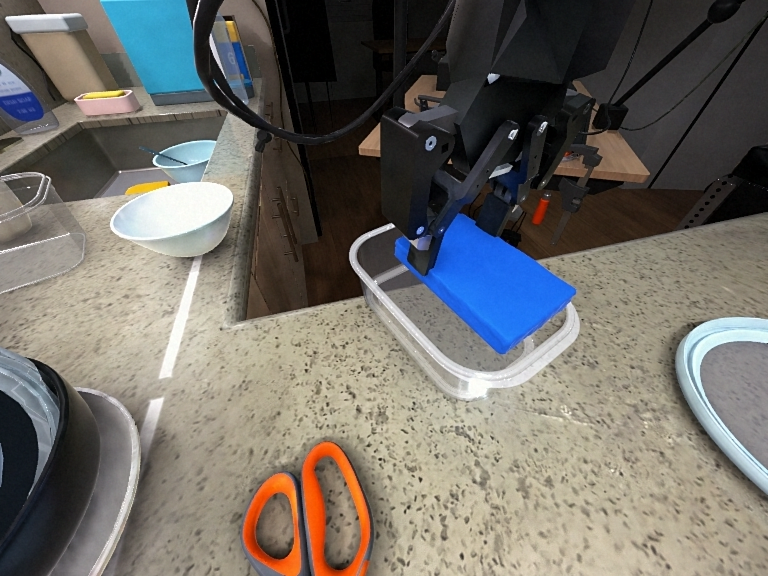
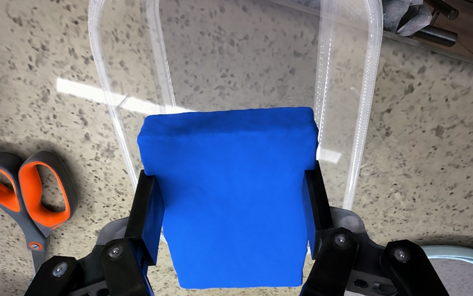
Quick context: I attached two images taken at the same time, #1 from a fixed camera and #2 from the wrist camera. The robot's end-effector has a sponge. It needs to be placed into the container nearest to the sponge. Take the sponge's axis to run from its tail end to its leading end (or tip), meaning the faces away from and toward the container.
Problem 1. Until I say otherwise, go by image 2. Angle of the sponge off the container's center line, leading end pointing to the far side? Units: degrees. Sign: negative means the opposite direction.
-2
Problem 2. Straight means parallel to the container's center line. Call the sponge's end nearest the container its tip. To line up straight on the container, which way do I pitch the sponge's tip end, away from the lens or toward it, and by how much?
Away from the lens, 2°
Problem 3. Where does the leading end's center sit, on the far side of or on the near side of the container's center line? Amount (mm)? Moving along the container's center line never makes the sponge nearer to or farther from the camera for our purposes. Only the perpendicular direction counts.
25 mm to the far side
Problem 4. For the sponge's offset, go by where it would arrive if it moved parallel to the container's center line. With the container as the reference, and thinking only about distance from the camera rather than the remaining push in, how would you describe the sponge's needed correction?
Closer to the camera
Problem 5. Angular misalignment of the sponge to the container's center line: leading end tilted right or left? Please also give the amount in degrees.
2° left
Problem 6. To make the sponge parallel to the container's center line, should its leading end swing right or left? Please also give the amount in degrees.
2° right
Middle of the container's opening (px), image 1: (450, 273)
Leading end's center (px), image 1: (473, 278)
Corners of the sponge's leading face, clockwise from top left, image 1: (392, 254), (456, 227), (569, 306), (499, 357)
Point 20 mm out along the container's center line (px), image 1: (454, 255)
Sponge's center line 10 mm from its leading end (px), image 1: (477, 269)
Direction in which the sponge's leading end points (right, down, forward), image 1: [-0.02, 0.68, 0.73]
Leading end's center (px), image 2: (235, 200)
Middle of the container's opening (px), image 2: (239, 145)
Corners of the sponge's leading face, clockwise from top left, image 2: (143, 110), (314, 104), (300, 263), (183, 265)
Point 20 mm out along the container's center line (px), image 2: (237, 170)
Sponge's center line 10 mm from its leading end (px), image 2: (235, 215)
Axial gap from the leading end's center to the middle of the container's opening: 15 mm
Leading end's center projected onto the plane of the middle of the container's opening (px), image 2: (237, 182)
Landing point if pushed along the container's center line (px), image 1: (470, 291)
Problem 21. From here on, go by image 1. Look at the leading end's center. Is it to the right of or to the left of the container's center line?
Right
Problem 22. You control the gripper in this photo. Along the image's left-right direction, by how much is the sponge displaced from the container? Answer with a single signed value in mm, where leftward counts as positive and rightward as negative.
-19 mm
